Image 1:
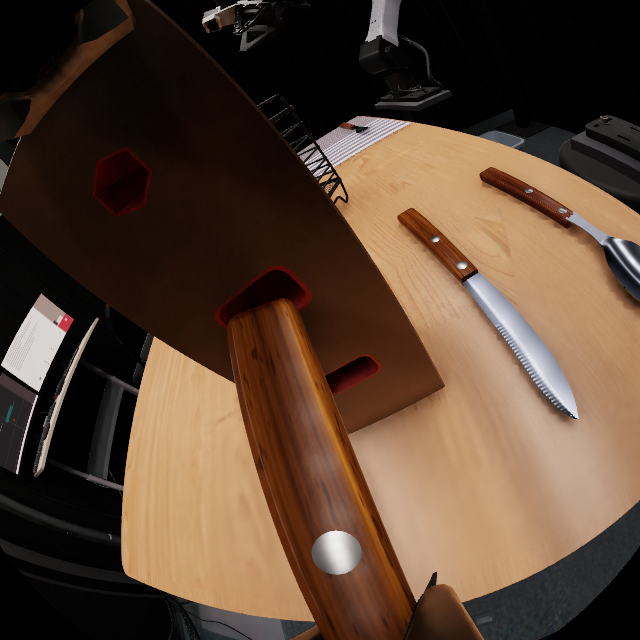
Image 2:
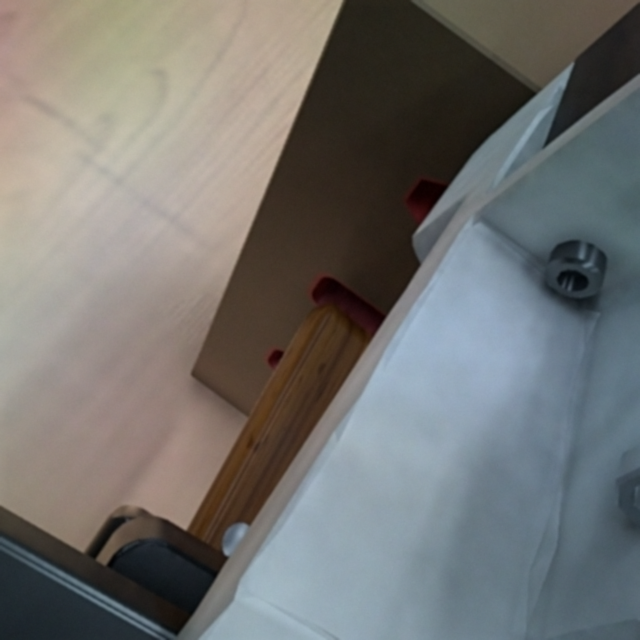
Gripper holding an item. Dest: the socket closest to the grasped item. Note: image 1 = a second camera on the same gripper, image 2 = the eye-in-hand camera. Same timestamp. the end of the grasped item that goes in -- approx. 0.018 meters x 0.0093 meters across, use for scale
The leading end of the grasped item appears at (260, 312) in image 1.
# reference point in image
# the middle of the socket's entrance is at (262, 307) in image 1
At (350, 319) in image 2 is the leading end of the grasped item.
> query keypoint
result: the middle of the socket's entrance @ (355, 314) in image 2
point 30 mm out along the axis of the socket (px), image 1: (268, 410)
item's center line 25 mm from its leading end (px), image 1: (284, 396)
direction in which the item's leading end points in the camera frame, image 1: [-0.33, -0.68, 0.65]
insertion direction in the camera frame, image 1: [-0.18, -0.68, 0.71]
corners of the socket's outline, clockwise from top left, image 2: (324, 271), (407, 331), (383, 354), (307, 298)
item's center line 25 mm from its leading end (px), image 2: (299, 410)
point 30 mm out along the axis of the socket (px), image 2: (286, 412)
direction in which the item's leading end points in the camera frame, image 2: [0.46, -0.80, 0.38]
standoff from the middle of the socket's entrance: 2 mm
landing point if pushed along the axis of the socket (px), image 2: (355, 313)
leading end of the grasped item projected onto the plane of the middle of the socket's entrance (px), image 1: (260, 307)
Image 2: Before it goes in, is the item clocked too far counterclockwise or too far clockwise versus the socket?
clockwise
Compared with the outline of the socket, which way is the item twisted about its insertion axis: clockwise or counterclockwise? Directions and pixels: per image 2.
It's twisted clockwise.
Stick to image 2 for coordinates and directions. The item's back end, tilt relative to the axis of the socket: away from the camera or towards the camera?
away
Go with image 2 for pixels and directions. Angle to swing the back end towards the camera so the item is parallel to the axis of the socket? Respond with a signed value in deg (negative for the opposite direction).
7.0
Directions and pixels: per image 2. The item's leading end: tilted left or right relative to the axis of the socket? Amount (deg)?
5.6° left
